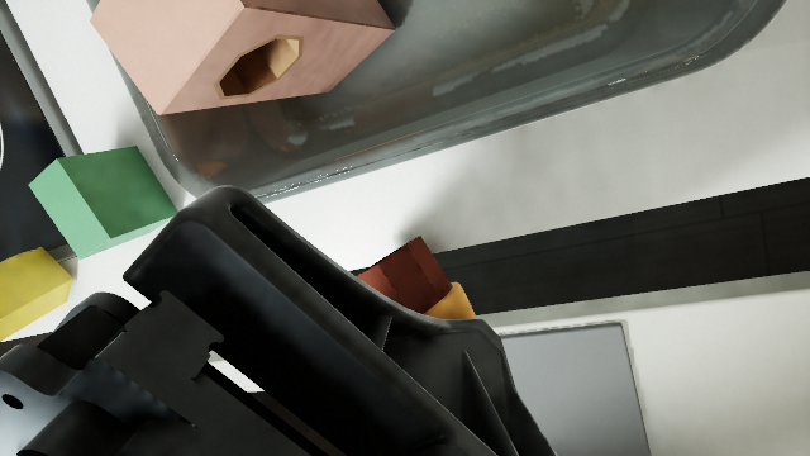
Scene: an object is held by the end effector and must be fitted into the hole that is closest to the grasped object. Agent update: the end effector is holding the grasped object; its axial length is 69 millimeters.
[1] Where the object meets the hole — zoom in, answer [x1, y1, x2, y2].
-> [130, 0, 530, 400]
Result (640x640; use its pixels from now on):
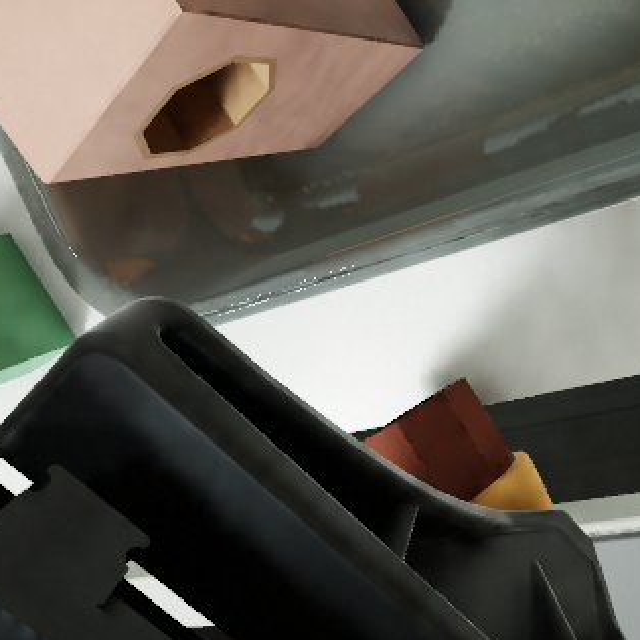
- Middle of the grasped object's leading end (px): (406, 410)
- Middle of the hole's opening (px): (209, 110)
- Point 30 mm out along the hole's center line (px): (287, 223)
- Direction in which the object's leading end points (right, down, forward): [-0.56, -0.83, 0.02]
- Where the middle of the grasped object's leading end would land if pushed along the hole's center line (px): (202, 114)
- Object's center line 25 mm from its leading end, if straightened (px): (464, 494)

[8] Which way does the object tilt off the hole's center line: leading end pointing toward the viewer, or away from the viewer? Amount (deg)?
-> Away, 7°
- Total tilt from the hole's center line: 7°
